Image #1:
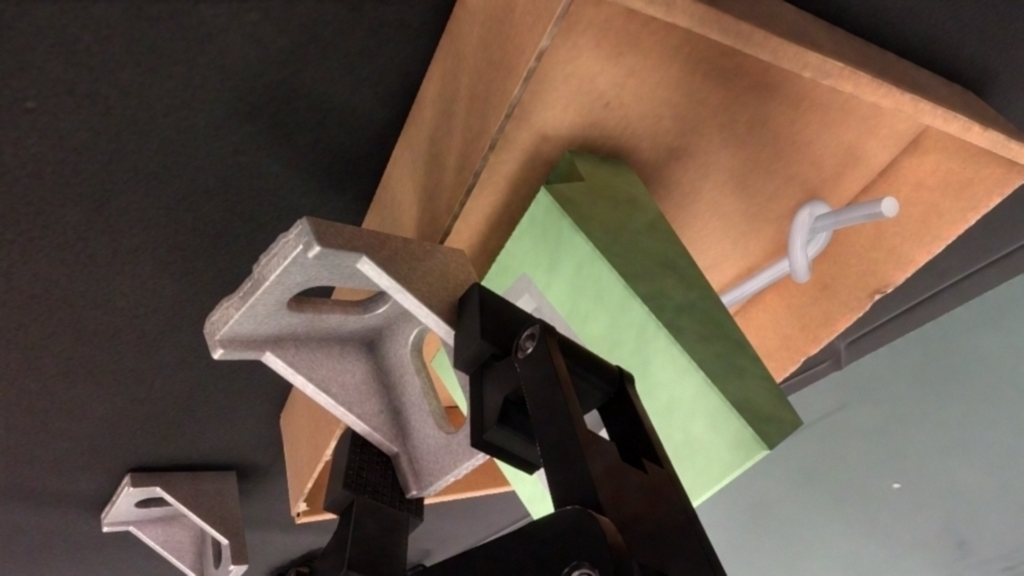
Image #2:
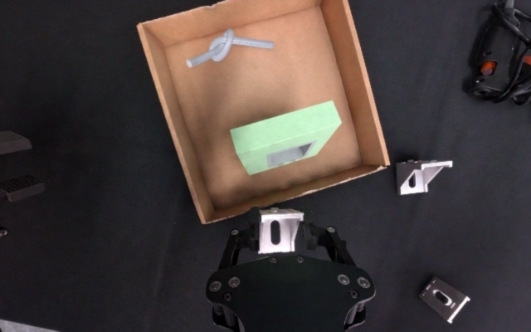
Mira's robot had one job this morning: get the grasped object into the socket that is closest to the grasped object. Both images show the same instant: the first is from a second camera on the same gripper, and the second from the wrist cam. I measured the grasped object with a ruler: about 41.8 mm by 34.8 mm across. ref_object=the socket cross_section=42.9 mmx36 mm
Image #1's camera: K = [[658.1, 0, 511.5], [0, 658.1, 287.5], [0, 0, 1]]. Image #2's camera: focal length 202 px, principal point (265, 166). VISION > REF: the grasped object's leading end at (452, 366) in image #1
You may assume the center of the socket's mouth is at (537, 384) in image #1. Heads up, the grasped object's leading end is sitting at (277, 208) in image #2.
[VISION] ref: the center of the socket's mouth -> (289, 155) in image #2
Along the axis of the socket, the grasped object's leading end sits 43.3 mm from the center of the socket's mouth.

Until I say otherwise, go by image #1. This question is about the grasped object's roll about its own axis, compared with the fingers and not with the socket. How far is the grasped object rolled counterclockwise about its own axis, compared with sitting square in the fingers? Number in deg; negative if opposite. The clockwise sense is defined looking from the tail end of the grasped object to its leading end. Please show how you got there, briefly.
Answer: Across its leading end, its midline runs from (424, 299) to (484, 441)
Square in the fingers, that would run from (417, 306) to (492, 435)
So it's rolled about 9° clockwise
=> -9
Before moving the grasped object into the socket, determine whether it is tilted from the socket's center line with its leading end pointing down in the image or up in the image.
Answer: down
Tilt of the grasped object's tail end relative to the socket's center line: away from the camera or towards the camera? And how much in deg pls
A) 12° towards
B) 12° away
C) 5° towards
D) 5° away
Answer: A
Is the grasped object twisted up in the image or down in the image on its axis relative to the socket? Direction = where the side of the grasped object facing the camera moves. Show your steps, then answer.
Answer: Across its leading end, its midline runs from (424, 299) to (484, 441)
Matched to the socket, that would run from (417, 305) to (491, 435)
So it's rolled about 8° down in the image
=> down
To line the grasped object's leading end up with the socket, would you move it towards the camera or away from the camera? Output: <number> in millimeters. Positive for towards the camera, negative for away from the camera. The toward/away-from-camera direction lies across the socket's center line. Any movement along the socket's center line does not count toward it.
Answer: -22.8
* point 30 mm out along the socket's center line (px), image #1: (456, 418)
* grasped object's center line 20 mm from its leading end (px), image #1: (379, 368)
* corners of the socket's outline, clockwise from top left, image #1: (523, 285), (621, 411), (551, 480), (469, 362)
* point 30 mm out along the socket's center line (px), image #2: (299, 186)
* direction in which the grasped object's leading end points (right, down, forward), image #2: [-0.03, -0.99, 0.12]
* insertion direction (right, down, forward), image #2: [-0.29, -0.93, 0.22]
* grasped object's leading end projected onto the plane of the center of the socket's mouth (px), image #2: (263, 163)
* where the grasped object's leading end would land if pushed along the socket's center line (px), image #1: (580, 323)
